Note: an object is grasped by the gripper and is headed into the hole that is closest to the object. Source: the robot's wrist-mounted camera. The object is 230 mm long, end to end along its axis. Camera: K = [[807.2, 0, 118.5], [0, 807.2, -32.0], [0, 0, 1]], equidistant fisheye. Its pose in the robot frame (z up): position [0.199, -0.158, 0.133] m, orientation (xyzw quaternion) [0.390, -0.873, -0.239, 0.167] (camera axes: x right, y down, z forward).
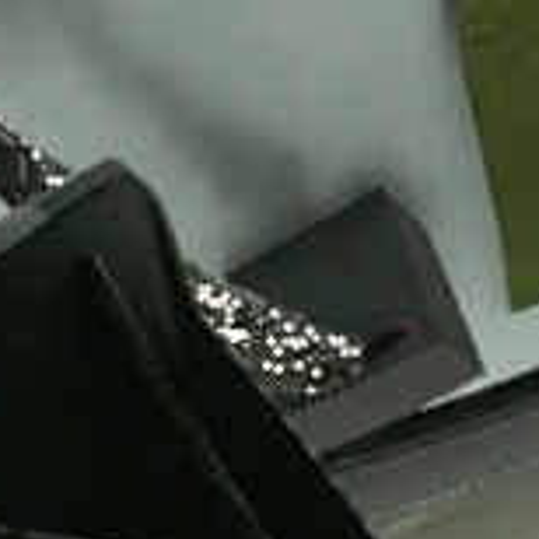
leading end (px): [344, 380]
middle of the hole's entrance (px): [361, 356]
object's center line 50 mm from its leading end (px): [227, 315]
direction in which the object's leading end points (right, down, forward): [0.66, 0.61, 0.44]
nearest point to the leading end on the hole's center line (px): [359, 355]
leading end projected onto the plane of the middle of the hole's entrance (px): [345, 381]

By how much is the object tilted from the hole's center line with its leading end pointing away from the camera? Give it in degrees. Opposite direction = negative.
-2

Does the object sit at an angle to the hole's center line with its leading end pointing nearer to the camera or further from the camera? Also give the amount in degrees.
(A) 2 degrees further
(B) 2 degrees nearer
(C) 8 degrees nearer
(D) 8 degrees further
B

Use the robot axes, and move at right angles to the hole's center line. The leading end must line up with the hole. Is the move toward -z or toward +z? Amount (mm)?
-z, 4.5 mm

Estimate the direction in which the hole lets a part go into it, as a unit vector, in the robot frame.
[-1.00, 0.00, 0.00]

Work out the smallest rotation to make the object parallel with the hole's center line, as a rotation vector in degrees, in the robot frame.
[0, -2, -1]

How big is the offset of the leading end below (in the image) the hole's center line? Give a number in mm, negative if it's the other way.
7.5

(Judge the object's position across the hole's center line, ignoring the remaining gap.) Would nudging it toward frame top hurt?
No
